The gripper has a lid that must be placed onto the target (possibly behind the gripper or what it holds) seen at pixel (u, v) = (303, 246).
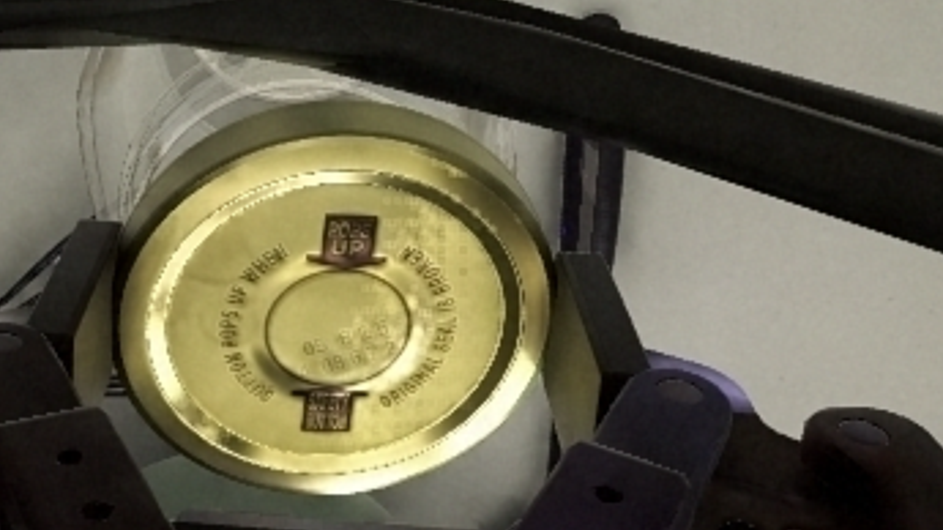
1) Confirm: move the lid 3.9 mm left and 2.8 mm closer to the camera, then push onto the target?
Not yet. Tilt the lid's back end 2° left and 9° closer to the camera, pivoting on its leading end. Then make that move, and push it straight on.
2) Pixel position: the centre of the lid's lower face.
(330, 290)
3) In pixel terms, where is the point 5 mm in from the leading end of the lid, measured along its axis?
(333, 310)
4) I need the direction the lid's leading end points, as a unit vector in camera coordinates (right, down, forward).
[-0.07, -0.44, 0.90]
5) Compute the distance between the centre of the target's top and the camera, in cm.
20.3 cm
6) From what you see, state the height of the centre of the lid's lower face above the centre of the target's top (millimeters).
10.0 mm
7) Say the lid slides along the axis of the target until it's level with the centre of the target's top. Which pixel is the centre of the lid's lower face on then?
(328, 260)
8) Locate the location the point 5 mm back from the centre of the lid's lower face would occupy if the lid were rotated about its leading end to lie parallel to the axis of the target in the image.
(331, 305)
